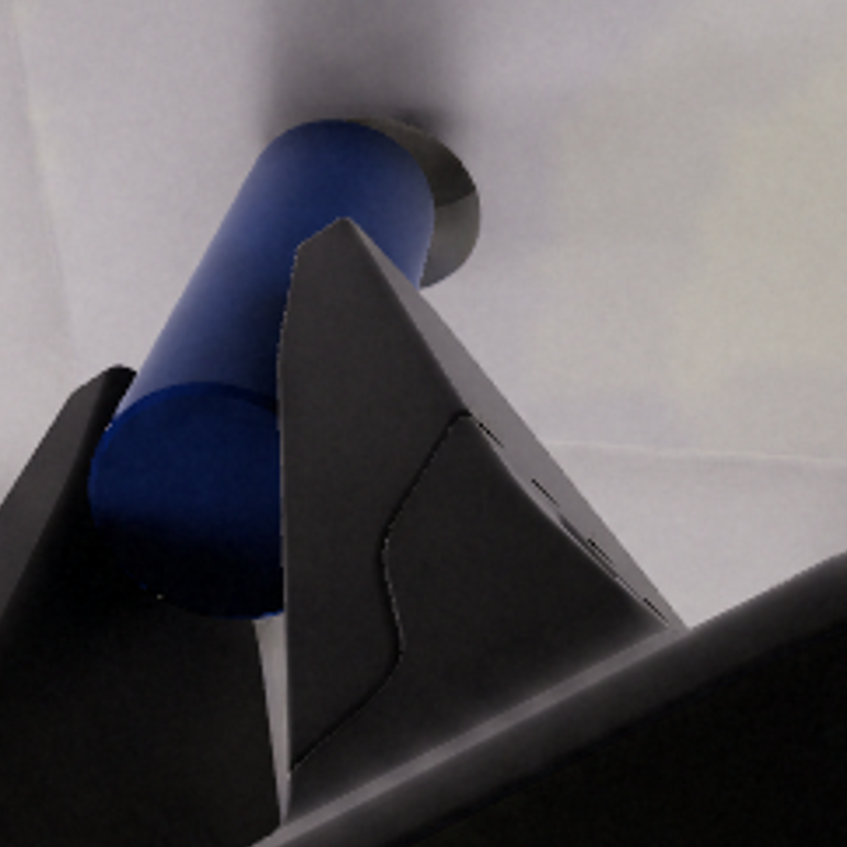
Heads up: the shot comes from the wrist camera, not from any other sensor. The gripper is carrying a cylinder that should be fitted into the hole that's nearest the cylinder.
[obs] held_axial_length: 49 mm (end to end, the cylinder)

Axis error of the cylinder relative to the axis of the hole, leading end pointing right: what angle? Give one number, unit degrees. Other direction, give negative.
0
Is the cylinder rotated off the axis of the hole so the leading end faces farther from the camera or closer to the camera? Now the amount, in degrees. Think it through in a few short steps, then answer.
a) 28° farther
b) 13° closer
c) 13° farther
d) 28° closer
If it were straight, the cylinder would be seen about 35° from end-on
It's seen about 22° from end-on
Its rear end leans 35 - 22 = 13° closer to the camera, so its leading end points farther from the camera
So: c
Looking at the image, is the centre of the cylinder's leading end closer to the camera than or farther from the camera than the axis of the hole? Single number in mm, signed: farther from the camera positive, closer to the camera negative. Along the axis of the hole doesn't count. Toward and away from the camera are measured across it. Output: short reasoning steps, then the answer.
Leading end at [339, 206], hole at [378, 208]
Gap along the axis ≈ 2.4 mm
Pushed straight in, it lands at [346, 190]
Its miss has a component of 4.1 px closer to the camera
Scale that way ≈ 9.67 px/mm
Offset = 4.1 / 9.67 = 0.4 mm
So: -0.4
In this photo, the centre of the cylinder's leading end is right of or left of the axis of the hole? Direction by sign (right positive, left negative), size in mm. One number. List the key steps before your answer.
Leading end at [339, 206], hole at [378, 208]
Gap along the axis ≈ 2.4 mm
Pushed straight in, it lands at [346, 190]
Its miss has a component of 36.2 px left
Scale that way ≈ 11.82 px/mm
Offset = 36.2 / 11.82 = 3.1 mm
So: -3.1
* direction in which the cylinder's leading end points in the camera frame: [0.22, -0.26, 0.94]
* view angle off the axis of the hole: 35°
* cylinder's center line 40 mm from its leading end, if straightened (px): [205, 534]
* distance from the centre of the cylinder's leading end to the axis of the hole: 3.1 mm
